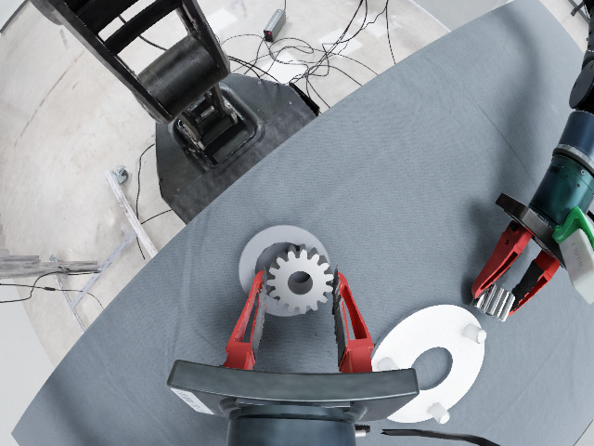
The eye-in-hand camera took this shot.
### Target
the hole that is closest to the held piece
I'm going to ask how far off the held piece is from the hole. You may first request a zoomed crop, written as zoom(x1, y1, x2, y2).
zoom(230, 180, 400, 350)
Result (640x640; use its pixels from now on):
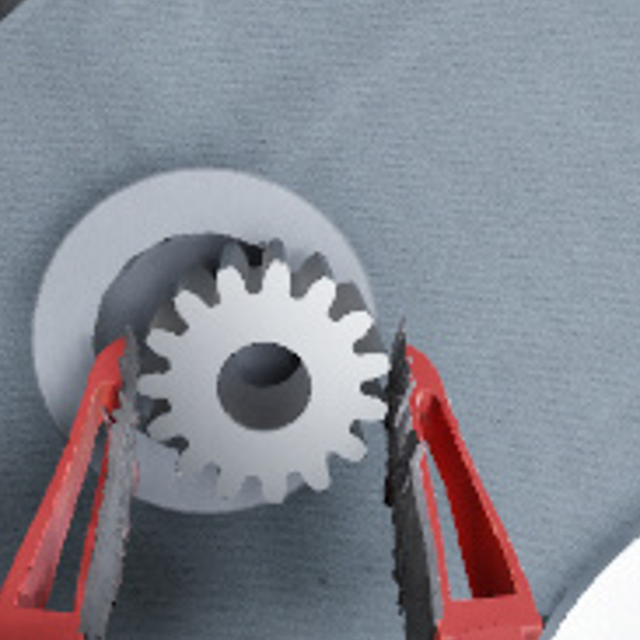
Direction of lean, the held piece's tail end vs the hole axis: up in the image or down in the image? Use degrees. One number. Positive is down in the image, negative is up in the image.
8
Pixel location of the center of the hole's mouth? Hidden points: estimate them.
(203, 344)
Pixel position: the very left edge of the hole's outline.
(92, 342)
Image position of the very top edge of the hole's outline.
(203, 231)
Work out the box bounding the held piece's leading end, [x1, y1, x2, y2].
[151, 239, 374, 453]
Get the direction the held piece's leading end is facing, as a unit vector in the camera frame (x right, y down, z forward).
[0.01, -0.06, 1.00]
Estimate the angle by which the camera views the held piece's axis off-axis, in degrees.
15
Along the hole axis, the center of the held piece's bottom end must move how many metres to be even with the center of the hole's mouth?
Can't tell exactly when looking along the axis: about 0.0000 to 0.0200 m. A look from the side would settle it.
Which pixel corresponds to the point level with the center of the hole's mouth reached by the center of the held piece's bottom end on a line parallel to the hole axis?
(263, 346)
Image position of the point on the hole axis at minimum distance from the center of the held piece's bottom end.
(201, 346)
